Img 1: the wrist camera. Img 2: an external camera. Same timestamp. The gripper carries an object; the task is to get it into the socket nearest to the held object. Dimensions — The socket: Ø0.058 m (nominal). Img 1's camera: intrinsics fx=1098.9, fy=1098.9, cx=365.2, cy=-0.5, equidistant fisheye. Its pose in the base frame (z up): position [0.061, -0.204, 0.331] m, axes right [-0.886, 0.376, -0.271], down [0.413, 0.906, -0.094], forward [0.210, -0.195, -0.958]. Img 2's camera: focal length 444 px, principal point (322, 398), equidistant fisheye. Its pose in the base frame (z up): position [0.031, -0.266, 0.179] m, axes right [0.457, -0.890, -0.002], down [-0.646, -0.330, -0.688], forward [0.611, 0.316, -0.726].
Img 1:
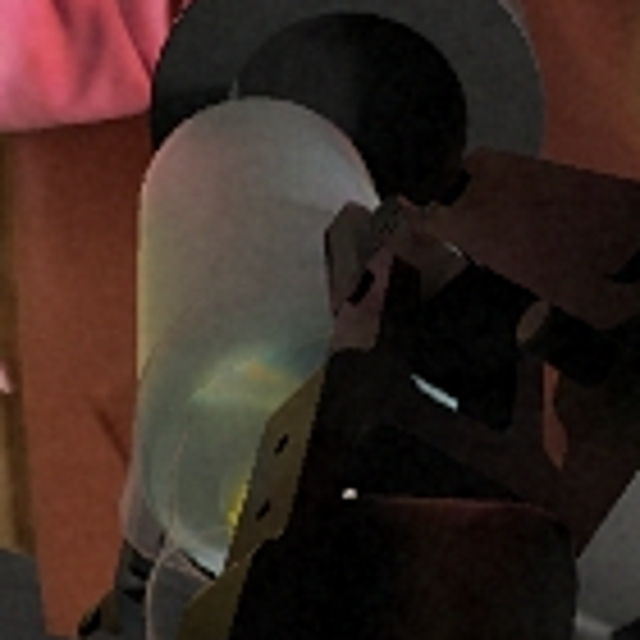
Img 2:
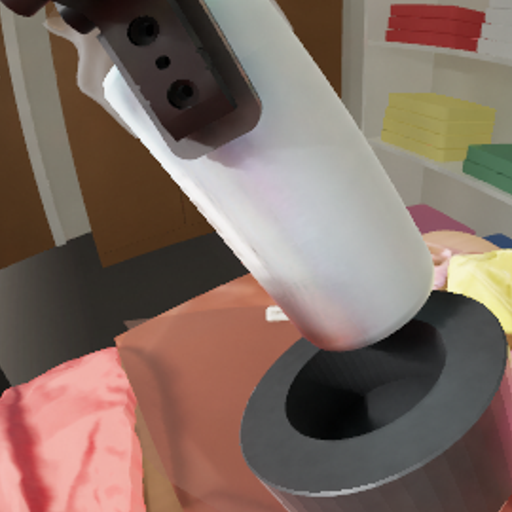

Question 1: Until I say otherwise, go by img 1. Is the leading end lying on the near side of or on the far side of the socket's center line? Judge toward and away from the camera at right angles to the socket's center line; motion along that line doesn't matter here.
far side

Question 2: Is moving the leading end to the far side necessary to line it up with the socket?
no

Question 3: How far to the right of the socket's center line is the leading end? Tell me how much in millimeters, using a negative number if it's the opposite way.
-20

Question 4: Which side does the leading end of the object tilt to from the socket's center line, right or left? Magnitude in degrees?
left, 8°

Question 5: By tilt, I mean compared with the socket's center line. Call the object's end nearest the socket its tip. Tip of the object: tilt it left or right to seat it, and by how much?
Right by 8°

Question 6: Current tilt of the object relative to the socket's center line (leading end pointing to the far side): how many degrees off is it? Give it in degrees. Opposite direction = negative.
5

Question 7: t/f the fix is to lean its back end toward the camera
false
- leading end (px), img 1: (255, 200)
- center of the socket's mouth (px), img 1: (347, 127)
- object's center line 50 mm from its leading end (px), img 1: (274, 299)
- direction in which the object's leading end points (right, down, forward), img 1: [-0.17, -0.21, 0.96]
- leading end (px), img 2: (368, 298)
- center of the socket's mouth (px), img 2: (362, 372)
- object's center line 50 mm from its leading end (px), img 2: (291, 184)
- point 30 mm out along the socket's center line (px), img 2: (320, 298)
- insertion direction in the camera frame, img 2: [0.45, 0.69, 0.56]
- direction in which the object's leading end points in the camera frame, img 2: [0.52, 0.56, 0.64]
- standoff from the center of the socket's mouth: 12 mm
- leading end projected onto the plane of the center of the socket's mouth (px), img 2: (382, 325)
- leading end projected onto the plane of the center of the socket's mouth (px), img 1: (259, 177)
